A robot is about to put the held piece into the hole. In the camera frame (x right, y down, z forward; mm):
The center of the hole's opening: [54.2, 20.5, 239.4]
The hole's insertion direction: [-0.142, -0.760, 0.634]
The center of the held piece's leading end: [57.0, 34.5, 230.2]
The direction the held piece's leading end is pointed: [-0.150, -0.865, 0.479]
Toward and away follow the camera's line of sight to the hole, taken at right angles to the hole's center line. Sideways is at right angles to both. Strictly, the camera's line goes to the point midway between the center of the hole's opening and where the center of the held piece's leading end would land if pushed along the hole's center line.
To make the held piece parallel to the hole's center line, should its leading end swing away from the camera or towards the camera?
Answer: Away
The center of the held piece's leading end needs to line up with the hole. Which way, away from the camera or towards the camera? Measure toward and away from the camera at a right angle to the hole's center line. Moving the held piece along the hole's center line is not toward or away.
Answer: Towards
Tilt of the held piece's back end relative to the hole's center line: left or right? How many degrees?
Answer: Left, 3°
